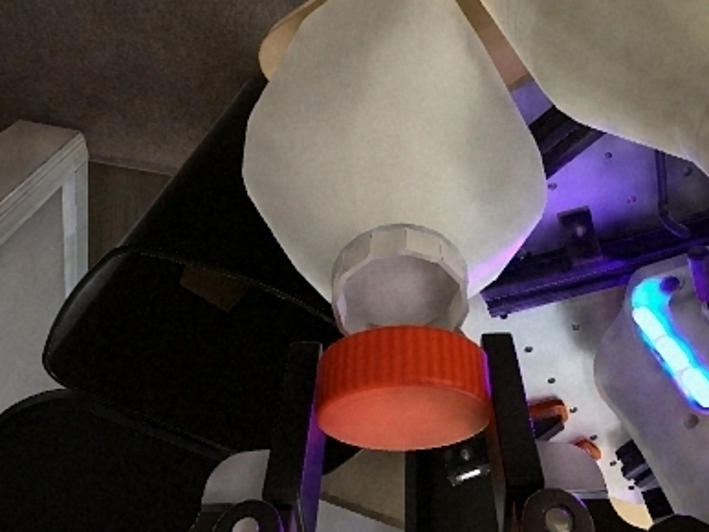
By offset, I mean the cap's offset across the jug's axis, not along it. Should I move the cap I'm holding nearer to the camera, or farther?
I should move it nearer.

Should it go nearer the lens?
Yes

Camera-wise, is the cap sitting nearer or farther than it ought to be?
farther

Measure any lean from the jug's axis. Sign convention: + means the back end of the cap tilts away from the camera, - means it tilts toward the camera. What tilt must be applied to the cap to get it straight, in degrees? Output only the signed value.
-19

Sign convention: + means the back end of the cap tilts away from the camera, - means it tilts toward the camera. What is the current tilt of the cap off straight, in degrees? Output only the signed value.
+19
